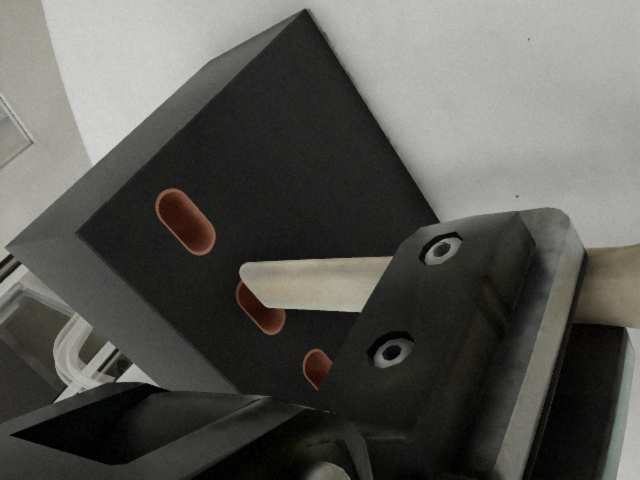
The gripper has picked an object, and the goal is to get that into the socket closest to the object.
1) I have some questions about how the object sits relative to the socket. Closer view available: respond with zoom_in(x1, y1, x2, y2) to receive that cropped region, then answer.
zoom_in(140, 170, 380, 410)
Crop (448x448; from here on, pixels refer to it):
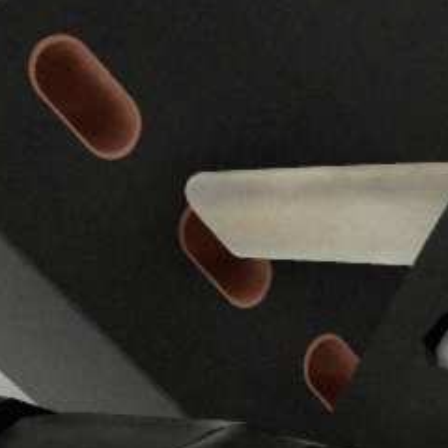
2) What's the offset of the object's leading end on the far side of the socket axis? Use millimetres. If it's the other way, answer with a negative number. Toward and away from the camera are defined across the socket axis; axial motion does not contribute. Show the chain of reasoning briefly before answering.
Leading end at x=217, y=215, socket at x=227, y=252
Gap along the axis ≈ 5.0 mm
Pushed straight in, it lands at x=194, y=215
Its miss has a component of 33.4 px closer to the camera
Scale that way ≈ 6.42 px/mm
Offset = 33.4 / 6.42 = 5.2 mm
=> -5.2
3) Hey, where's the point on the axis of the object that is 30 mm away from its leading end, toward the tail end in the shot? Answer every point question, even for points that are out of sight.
x=393, y=217
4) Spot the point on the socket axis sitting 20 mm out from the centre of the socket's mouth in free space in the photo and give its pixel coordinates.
x=331, y=255
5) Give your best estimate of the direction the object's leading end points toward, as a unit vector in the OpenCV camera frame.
[-0.67, 0.05, 0.74]
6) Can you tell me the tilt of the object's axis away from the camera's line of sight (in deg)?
36°
